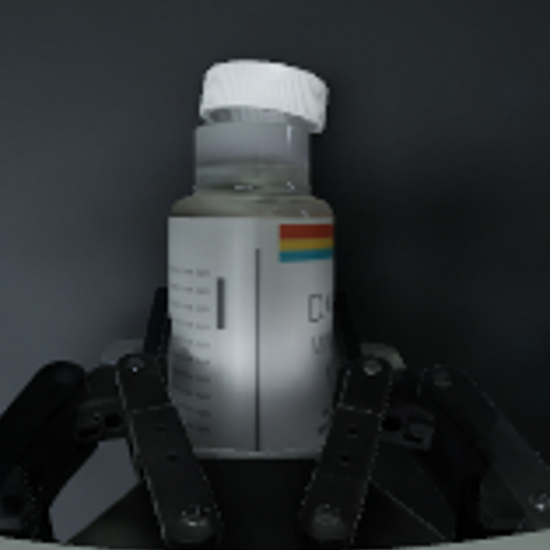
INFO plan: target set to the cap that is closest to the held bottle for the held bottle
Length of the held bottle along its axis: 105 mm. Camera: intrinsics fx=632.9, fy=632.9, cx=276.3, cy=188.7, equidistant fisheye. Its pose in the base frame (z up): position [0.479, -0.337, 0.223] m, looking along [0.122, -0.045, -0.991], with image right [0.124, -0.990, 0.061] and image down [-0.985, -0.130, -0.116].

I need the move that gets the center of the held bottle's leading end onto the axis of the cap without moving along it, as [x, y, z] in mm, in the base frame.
[0.0, -2.5, -7.2]
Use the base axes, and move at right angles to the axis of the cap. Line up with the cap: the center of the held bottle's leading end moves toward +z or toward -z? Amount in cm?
Unclear from this view: probably between 1.50 cm -z and 0.60 cm +z. I'd look again from closer, or from another side.
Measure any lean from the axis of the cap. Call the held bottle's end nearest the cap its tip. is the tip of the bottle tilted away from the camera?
no
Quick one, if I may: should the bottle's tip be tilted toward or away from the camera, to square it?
Away
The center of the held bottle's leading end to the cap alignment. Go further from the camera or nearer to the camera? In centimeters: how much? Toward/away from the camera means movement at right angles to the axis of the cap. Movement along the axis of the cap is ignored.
Can't tell exactly from this view: probably between 0.10 cm nearer and 2.00 cm further. I'd look again from closer, or from another side.
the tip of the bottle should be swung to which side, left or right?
right
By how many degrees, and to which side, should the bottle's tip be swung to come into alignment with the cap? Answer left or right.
7 degrees, right
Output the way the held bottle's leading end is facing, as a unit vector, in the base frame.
[0.99, 0.12, 0.08]
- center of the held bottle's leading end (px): [252, 129]
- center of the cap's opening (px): [261, 123]
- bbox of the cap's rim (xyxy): [207, 108, 315, 136]
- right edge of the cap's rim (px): [315, 130]
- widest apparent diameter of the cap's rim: 109 px
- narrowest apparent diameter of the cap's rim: 24 px
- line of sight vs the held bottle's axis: 83 degrees
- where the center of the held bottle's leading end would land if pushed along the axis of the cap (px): [254, 116]
